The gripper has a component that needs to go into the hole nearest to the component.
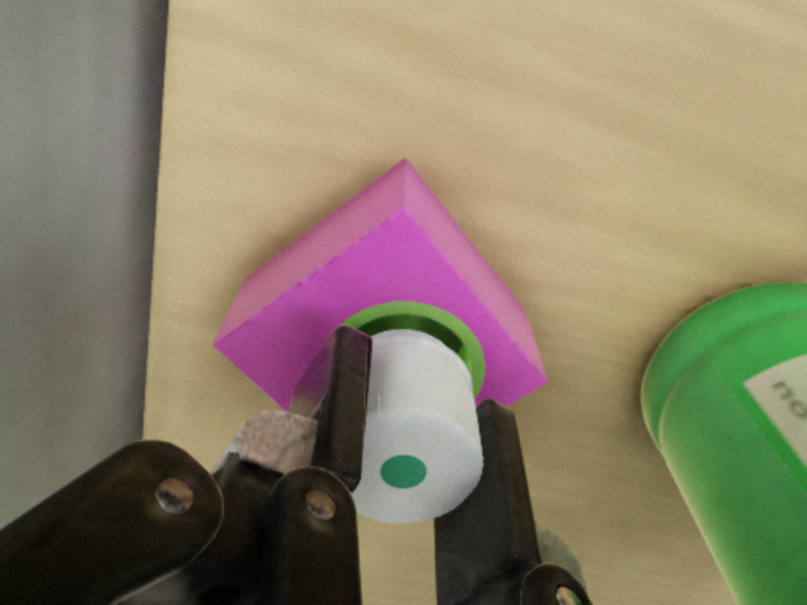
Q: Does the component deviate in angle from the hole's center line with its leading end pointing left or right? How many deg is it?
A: left, 1°

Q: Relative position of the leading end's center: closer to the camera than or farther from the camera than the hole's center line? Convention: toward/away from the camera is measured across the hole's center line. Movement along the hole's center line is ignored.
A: closer

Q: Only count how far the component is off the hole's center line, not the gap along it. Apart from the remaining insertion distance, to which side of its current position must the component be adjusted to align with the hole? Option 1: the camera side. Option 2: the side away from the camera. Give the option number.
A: 2
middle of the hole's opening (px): (403, 371)
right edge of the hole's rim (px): (471, 372)
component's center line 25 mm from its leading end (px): (403, 457)
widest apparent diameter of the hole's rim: 135 px
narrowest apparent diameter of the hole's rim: 108 px
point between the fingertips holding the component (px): (406, 394)
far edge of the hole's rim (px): (402, 423)
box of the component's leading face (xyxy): [344, 328, 458, 419]
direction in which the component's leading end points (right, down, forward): [-0.02, -0.51, 0.86]
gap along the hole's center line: 4.9 mm
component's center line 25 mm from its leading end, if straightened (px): (399, 456)
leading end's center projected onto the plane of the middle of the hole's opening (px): (401, 363)
